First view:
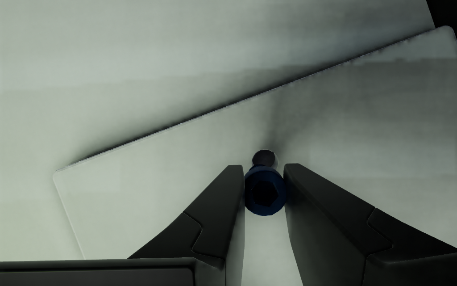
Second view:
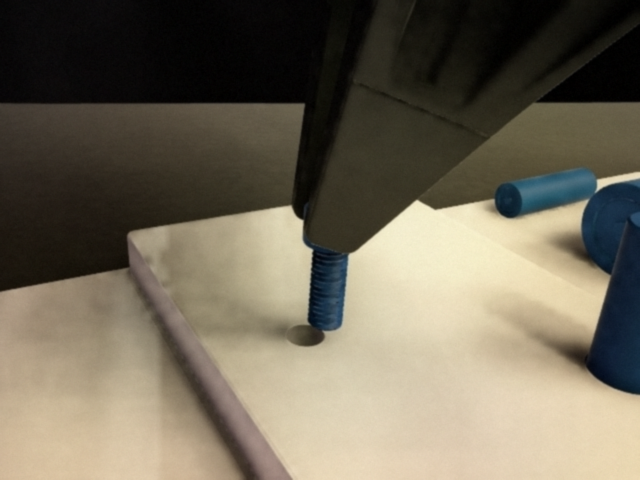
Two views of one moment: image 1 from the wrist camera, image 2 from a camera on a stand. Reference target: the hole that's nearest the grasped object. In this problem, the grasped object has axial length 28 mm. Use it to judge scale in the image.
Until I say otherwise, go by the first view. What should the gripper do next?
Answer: Move the grasped object 2.1 mm right and 4.1 mm up in the image. Then guide it straight in.
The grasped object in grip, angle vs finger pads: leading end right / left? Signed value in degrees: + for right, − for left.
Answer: 2
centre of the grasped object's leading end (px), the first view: [259, 175]
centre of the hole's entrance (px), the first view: [265, 162]
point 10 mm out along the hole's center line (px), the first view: [266, 165]
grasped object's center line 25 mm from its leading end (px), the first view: [263, 190]
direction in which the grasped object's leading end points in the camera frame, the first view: [0.03, -0.09, 1.00]
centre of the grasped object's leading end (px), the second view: [324, 322]
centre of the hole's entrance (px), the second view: [305, 334]
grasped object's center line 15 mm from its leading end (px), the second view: [329, 264]
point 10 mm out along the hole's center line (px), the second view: [307, 298]
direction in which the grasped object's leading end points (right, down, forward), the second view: [-0.07, 0.91, 0.40]
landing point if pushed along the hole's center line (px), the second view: [323, 339]
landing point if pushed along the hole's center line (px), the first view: [258, 173]
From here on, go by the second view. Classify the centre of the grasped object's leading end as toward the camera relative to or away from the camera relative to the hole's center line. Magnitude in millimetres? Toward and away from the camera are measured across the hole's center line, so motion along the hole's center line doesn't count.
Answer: toward, 1.3 mm
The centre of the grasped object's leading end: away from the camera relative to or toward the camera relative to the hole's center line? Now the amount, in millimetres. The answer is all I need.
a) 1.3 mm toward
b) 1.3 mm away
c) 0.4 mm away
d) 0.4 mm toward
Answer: a
